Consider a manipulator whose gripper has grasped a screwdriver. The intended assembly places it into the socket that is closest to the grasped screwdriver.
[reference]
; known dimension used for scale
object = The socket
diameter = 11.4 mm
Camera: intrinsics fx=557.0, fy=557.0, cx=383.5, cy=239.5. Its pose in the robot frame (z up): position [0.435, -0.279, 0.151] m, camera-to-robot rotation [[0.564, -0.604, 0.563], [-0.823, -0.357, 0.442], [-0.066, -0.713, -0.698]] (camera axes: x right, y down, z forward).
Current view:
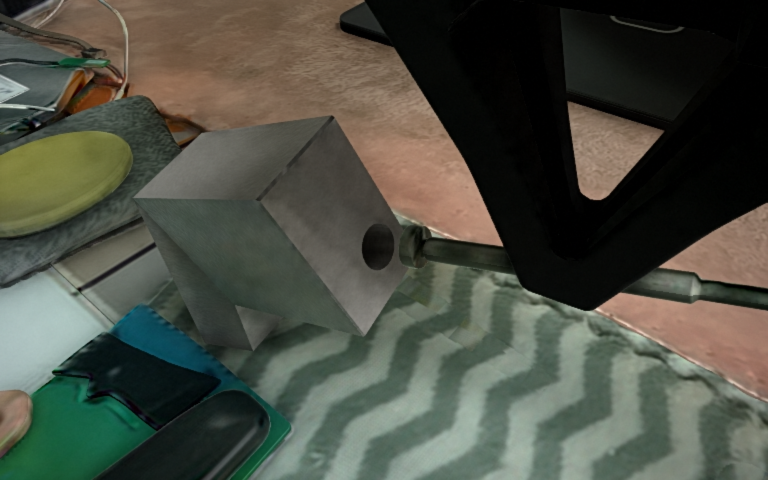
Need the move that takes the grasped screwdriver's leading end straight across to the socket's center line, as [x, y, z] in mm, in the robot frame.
[-2.4, 0.3, 0.8]
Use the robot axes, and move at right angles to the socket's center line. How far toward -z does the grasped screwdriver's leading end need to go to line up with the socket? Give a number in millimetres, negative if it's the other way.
-0.8
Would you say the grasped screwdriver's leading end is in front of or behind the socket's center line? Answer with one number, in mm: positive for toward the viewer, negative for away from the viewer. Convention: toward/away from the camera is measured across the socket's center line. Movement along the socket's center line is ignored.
-2.4
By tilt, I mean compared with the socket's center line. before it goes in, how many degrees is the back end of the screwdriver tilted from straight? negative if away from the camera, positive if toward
-9°
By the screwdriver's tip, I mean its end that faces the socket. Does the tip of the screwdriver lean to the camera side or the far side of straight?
It leans to the camera side, by 9°.
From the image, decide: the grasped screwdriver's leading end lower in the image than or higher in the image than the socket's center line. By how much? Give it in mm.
higher, 0.9 mm
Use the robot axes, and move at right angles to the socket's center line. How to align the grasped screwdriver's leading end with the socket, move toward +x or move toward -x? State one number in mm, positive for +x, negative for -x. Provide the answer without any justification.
-2.4
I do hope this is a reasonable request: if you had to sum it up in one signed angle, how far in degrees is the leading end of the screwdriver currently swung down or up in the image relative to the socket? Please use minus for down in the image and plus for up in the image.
+3°
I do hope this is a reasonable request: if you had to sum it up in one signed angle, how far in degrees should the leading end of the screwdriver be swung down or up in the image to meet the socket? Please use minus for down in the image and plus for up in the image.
-3°
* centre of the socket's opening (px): [378, 246]
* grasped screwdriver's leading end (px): [407, 245]
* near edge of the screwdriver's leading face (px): [395, 244]
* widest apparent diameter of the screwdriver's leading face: 43 px
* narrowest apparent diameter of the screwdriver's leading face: 22 px
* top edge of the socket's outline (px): [380, 222]
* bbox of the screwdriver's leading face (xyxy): [395, 224, 418, 266]
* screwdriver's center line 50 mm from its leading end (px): [636, 279]
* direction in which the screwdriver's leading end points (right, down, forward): [-0.83, -0.12, 0.55]
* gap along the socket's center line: 6.9 mm
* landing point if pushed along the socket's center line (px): [385, 243]
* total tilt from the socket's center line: 10°
